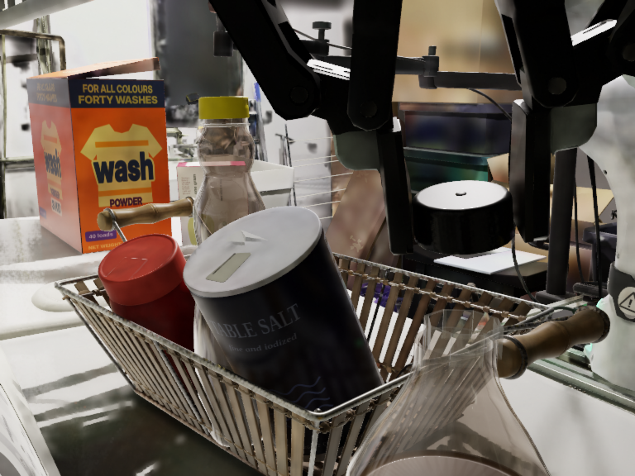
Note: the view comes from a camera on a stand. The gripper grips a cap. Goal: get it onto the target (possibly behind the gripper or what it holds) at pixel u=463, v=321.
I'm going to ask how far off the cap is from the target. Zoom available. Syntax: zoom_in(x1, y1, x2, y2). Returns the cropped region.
zoom_in(360, 170, 570, 380)
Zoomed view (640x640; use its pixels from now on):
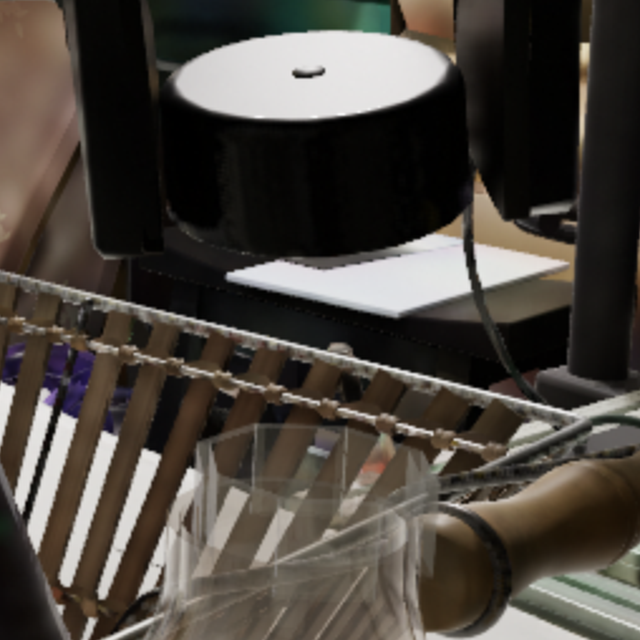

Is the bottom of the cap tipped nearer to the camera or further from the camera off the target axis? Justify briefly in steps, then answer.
If it were straight, the cap would be seen about 78° from end-on
It's seen about 68° from end-on
Its back end leans 78 - 68 = 10° nearer to the camera, so its bottom points further from the camera
Answer: further

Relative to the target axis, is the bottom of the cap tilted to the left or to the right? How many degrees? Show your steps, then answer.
Bottom at (316, 198)
10 mm back along its center line: (312, 104)
If it were straight, that would be at (321, 99)
The difference has a component of 8.9 px to the left
At about 10.4 px/mm, that's 8.9 / 10.4 = 0.9 mm
Its back end leans asin(0.9 / 10) = 5° that way, so its bottom points to the right
Answer: 5 degrees right

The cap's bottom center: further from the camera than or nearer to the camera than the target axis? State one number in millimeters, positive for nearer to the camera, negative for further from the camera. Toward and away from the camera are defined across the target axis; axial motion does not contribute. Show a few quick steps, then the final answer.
Bottom at (316, 198), target at (315, 461)
Gap along the axis ≈ 26.7 mm
Pushed straight on, it lands at (302, 451)
Its miss has a component of 8.9 px further from the camera
Scale that way ≈ 3.27 px/mm
Offset = 8.9 / 3.27 = 2.7 mm
Answer: -2.7

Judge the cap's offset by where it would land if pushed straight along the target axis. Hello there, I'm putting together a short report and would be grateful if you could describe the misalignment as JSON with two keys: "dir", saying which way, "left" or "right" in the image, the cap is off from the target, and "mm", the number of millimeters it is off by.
{"dir": "left", "mm": 1.3}

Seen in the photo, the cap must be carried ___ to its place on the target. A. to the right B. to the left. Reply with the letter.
A

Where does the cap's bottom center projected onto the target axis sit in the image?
(329, 205)

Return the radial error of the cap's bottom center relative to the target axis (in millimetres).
3.0
